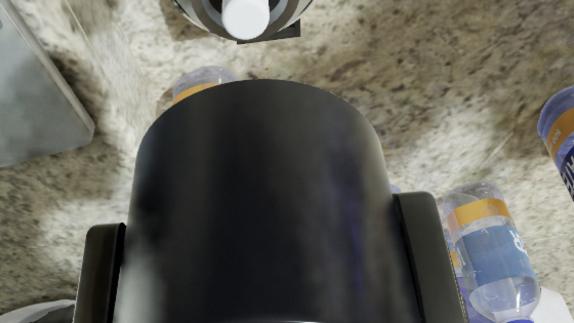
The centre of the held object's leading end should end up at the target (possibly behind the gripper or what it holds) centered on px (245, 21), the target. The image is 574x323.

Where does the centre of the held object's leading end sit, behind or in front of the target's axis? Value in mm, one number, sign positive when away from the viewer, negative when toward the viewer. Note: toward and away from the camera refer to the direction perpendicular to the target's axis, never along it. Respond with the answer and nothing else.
+9

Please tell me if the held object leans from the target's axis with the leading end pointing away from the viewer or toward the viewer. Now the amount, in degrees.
1° toward

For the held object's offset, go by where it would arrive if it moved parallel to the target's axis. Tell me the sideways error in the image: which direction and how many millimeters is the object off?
Right, 2 mm

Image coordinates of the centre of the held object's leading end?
(257, 176)

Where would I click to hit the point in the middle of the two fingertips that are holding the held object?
(259, 222)

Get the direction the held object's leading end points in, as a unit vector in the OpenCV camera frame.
[0.01, -0.80, 0.60]

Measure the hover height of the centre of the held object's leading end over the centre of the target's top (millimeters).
45

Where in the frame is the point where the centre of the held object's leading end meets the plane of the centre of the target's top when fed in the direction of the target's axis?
(253, 51)

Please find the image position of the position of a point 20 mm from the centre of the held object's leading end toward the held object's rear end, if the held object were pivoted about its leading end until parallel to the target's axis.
(260, 254)
